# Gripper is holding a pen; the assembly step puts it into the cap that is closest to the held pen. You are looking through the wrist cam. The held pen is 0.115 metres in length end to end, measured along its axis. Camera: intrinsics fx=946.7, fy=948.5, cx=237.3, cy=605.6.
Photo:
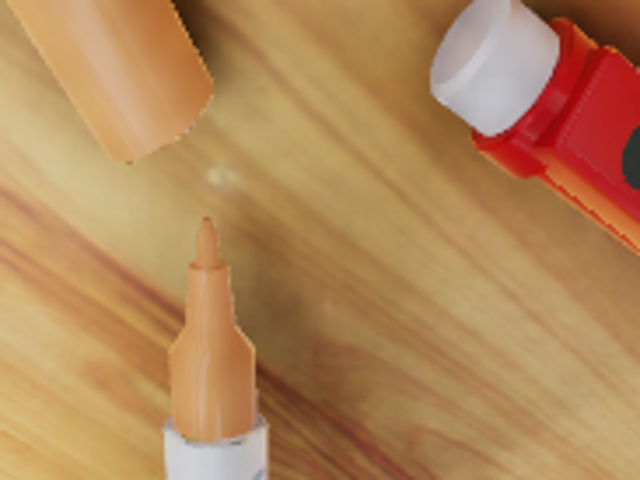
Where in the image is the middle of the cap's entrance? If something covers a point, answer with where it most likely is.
x=161, y=122
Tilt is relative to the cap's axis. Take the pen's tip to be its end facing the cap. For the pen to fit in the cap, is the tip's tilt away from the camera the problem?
Yes
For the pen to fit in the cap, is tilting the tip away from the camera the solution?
No
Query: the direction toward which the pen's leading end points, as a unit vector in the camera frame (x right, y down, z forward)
[-0.02, -0.79, -0.61]
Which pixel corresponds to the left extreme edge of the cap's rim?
x=116, y=154
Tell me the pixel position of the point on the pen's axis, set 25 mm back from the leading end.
x=215, y=428
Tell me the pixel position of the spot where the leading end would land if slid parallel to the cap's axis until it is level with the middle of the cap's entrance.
x=152, y=129
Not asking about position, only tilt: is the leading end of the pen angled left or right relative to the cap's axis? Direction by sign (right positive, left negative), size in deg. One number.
+30
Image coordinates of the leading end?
x=206, y=217
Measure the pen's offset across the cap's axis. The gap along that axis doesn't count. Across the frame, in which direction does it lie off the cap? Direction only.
left
